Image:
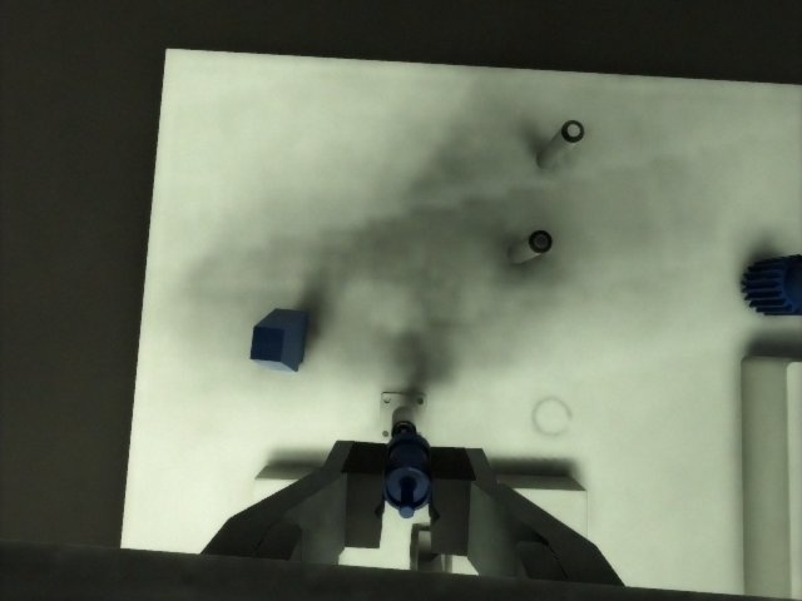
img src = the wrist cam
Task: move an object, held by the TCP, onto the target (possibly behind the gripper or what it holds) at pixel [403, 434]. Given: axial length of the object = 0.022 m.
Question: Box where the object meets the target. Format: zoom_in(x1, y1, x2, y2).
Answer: zoom_in(310, 380, 470, 540)
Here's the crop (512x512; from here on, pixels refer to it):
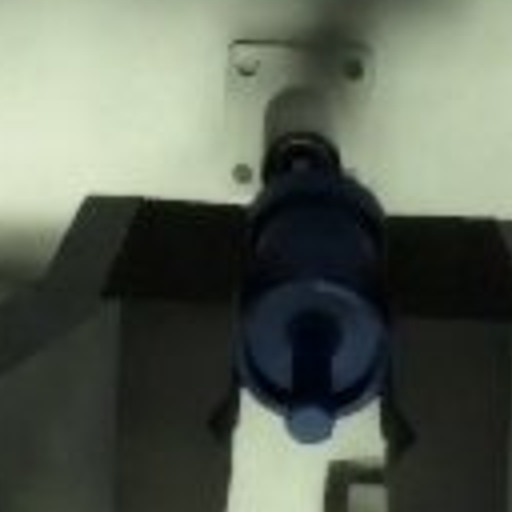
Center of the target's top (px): (301, 174)
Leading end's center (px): (316, 235)
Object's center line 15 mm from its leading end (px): (312, 351)
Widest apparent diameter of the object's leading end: 150 px
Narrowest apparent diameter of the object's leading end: 137 px
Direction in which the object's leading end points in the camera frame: [0.05, -0.11, 0.99]
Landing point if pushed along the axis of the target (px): (315, 225)
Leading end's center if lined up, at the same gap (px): (302, 183)
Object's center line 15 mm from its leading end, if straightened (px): (323, 322)

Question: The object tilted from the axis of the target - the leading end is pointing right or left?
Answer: Right

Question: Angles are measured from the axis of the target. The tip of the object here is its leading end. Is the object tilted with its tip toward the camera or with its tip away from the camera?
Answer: It's tilted 9.1° with its tip toward the camera.

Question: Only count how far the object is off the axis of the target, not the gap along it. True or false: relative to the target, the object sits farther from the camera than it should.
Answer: True

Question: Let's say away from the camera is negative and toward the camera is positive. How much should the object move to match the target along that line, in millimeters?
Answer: +5 mm
